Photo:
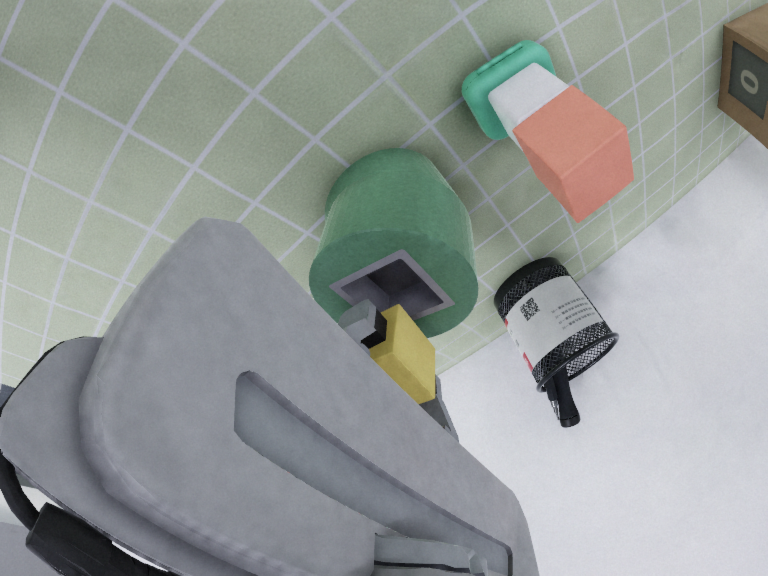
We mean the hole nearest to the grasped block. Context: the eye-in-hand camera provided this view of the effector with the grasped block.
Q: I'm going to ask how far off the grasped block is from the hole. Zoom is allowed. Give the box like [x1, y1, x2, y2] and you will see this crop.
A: [300, 200, 500, 400]
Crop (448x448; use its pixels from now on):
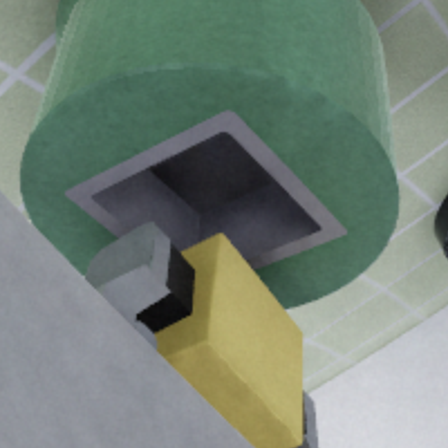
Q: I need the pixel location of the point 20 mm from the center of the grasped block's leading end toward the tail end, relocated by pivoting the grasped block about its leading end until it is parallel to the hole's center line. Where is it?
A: (192, 390)
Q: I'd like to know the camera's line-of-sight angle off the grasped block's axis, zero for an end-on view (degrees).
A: 43°
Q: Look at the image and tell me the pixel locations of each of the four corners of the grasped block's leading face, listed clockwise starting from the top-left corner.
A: (95, 290), (221, 228), (305, 332), (182, 382)
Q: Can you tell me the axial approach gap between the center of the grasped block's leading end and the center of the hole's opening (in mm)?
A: 9 mm
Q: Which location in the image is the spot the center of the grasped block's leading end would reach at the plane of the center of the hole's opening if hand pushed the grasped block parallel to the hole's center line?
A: (203, 281)
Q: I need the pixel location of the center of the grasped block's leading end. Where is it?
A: (200, 312)
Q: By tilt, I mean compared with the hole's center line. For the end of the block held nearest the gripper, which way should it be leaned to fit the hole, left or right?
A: right
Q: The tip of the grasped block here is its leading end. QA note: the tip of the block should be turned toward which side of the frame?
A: Left
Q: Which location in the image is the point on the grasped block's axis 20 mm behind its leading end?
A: (189, 375)
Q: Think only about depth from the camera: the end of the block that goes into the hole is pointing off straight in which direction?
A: Away from the camera
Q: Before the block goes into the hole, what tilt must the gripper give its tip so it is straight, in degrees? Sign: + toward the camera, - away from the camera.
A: +14°
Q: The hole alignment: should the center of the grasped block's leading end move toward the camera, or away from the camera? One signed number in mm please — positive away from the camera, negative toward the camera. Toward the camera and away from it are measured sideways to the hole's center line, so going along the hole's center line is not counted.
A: -25
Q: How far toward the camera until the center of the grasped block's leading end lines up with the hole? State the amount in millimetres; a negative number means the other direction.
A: 25
